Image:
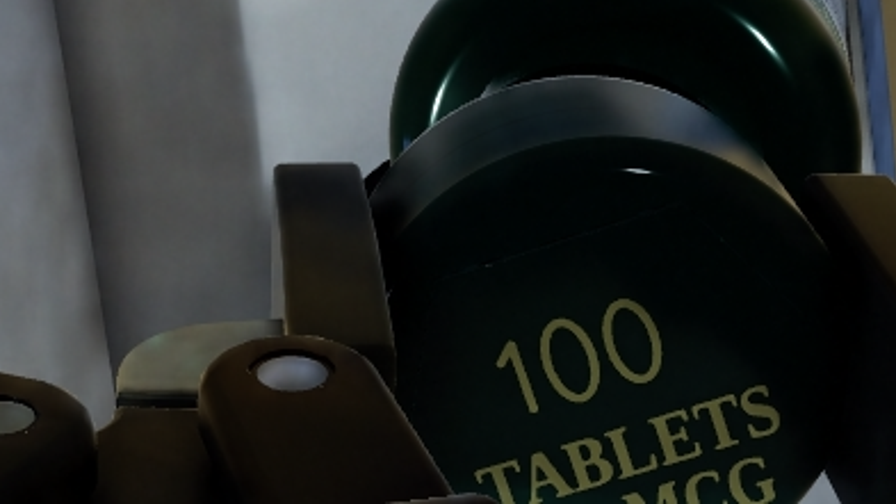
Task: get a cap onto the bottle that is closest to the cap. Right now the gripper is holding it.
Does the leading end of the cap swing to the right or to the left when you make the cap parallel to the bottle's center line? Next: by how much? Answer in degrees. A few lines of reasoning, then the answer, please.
Leading end at (571, 287)
10 mm back along its center line: (589, 338)
If it were straight, that would be at (558, 327)
The difference has a component of 33.0 px to the right
At about 12.49 px/mm, that's 33.0 / 12.49 = 2.6 mm
Its tail end leans asin(2.6 / 10) = 15° that way, so its leading end points to the left
So: 15° right
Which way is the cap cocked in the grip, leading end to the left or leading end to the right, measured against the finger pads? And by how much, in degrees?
1° right
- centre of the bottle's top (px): (594, 218)
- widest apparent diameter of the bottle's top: 329 px
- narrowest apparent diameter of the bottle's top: 304 px
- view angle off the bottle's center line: 18°
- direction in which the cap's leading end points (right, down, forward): [0.04, -0.29, 0.96]
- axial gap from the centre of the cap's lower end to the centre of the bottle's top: 20.0 mm
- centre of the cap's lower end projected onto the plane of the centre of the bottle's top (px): (592, 219)
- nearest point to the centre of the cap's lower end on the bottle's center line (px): (573, 286)
